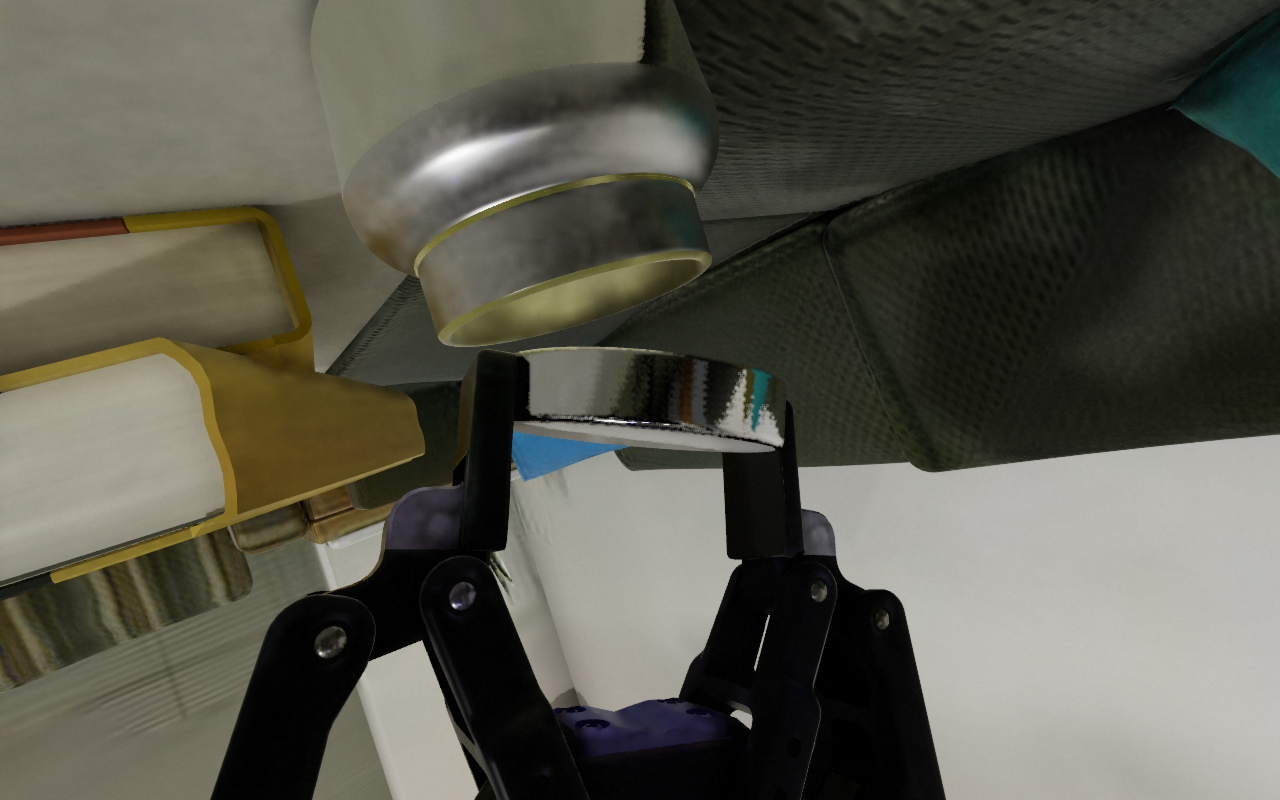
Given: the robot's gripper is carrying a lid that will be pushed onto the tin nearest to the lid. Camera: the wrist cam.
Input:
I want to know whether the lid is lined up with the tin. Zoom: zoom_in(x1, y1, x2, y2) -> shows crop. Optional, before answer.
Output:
zoom_in(400, 70, 1000, 670)
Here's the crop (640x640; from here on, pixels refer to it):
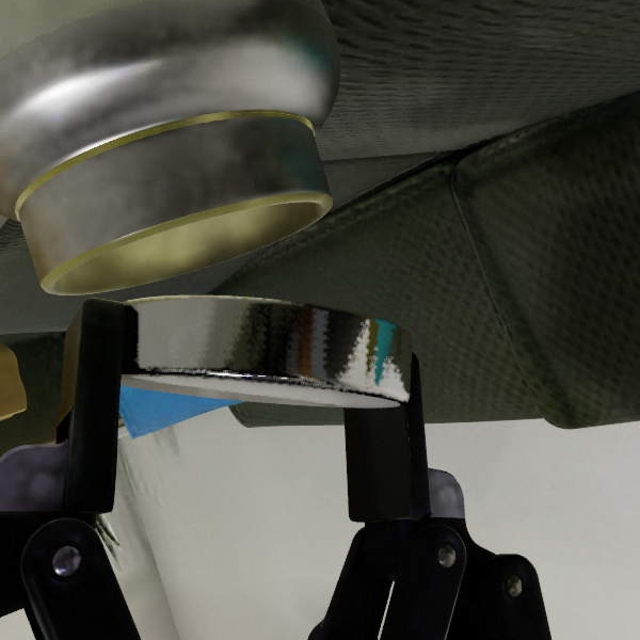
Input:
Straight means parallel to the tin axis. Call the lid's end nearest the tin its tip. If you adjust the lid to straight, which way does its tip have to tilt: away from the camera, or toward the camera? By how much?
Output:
Toward the camera, 9 degrees
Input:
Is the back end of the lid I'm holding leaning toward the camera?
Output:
Yes.
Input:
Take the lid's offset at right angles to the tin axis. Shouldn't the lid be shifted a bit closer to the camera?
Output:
Yes
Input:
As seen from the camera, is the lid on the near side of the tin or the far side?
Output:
far
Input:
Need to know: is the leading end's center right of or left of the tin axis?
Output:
Right
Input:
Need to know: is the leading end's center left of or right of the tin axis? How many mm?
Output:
Right, 8.7 mm
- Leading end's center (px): (259, 330)
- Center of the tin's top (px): (191, 252)
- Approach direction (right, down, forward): [-0.29, -0.96, -0.03]
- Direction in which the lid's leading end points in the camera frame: [0.08, -0.99, 0.13]
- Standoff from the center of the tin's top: 19.4 mm
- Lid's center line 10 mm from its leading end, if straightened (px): (272, 375)
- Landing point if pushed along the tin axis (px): (232, 243)
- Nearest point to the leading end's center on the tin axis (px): (219, 342)
